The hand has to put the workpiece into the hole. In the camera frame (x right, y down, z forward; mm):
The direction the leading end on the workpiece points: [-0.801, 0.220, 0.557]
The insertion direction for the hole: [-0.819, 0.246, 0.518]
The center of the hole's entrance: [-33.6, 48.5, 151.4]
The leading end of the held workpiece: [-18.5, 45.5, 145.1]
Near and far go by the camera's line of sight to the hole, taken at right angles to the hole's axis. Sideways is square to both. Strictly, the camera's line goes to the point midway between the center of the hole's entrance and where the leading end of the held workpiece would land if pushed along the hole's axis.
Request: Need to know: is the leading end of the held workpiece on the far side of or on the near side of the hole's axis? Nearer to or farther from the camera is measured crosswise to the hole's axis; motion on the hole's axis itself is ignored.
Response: Far side
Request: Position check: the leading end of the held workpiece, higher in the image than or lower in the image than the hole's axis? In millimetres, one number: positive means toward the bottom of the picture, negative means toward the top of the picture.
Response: 0.5
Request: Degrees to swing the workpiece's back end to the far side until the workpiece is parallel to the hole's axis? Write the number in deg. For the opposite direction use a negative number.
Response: 2
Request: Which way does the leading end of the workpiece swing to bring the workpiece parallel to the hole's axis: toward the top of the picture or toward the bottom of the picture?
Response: Down
